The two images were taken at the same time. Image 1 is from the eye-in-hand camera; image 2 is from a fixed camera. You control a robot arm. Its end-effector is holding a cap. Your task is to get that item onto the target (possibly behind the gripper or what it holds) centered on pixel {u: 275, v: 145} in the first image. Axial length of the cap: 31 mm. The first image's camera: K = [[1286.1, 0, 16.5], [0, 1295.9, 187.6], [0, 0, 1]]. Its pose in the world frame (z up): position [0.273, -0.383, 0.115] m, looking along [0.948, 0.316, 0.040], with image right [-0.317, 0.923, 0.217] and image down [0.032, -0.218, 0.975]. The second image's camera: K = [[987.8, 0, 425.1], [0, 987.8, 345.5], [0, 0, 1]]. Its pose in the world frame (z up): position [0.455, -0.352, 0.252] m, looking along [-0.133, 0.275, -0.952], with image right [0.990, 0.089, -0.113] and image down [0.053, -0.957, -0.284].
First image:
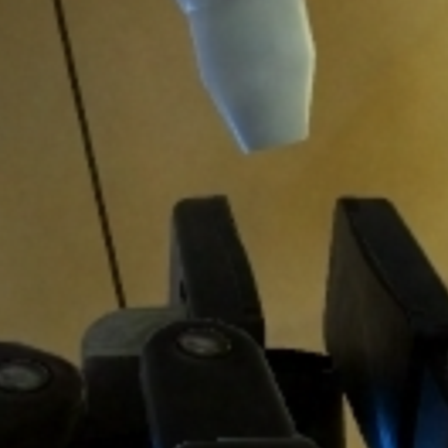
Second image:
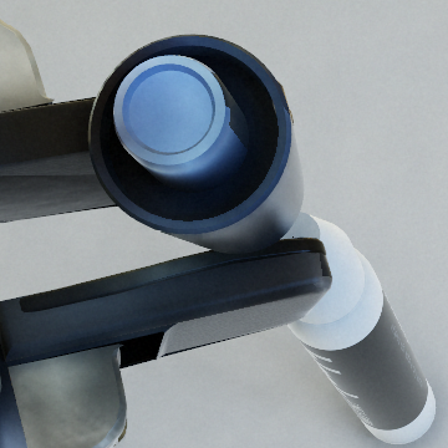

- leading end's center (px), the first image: (280, 359)
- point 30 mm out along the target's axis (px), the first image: (324, 377)
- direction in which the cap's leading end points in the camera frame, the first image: [0.02, -1.00, -0.09]
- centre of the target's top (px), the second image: (292, 237)
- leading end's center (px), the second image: (239, 190)
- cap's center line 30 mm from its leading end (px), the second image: (170, 111)
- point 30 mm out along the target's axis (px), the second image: (229, 135)
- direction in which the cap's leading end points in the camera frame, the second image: [0.01, 0.07, 1.00]
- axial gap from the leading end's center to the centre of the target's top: 26.4 mm
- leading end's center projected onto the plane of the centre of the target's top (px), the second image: (293, 271)
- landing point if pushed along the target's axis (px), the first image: (236, 154)
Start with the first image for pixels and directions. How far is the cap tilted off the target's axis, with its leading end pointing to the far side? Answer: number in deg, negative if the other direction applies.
0
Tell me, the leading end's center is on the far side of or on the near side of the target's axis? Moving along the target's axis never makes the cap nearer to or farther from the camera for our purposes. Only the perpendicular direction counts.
near side
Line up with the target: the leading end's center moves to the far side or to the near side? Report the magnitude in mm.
far side, 1.8 mm
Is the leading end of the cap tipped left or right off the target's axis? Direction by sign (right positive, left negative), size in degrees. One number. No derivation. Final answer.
14
